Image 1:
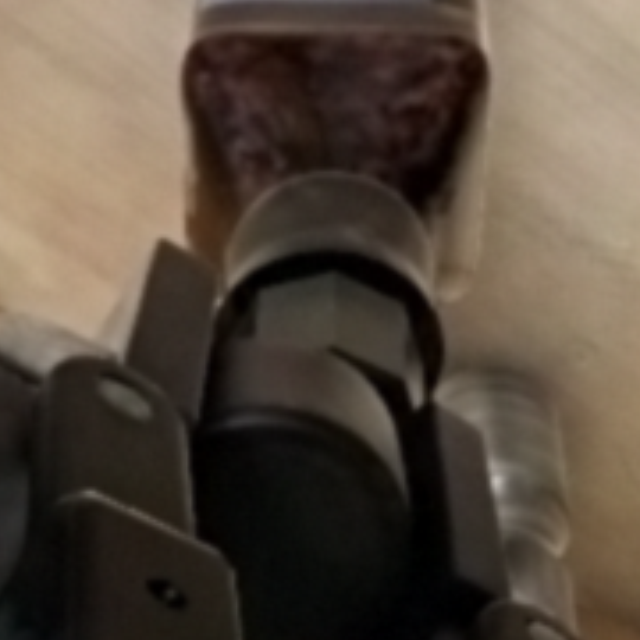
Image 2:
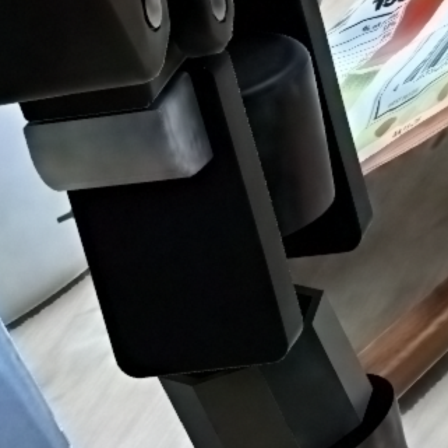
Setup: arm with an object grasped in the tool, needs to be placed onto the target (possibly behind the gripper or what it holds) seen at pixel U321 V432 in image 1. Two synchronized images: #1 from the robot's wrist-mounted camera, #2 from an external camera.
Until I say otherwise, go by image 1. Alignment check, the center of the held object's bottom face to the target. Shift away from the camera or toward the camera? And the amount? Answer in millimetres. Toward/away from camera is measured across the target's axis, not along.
Away, 5.2 mm
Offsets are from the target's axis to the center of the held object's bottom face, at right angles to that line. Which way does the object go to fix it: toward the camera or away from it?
Away from the camera, 5.2 mm.
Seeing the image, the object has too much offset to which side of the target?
The left
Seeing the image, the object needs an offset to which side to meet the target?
The right
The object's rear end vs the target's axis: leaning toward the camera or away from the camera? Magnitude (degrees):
Toward, 13°
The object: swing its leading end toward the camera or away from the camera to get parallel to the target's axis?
Toward
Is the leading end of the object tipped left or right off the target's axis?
Left
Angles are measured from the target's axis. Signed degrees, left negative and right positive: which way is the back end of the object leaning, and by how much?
+2°
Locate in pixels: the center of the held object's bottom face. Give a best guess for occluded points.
(263, 463)
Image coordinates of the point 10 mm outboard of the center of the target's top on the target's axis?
(318, 492)
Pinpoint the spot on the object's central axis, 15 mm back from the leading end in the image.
(262, 534)
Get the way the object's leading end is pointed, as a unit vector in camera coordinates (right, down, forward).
[0.01, -0.47, 0.88]
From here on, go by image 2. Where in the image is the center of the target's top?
(240, 333)
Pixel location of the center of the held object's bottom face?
(225, 213)
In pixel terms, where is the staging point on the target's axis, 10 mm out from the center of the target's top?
(204, 263)
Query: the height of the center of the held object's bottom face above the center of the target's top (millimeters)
12.2 mm
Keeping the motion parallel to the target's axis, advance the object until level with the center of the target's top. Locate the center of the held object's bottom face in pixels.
(268, 298)
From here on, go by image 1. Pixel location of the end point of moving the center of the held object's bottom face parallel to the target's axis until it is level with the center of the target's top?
(269, 389)
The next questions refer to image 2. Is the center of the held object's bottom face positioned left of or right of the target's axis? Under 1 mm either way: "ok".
Right
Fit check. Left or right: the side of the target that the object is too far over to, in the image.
Right
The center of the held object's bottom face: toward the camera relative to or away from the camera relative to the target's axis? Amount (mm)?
Away, 6.0 mm
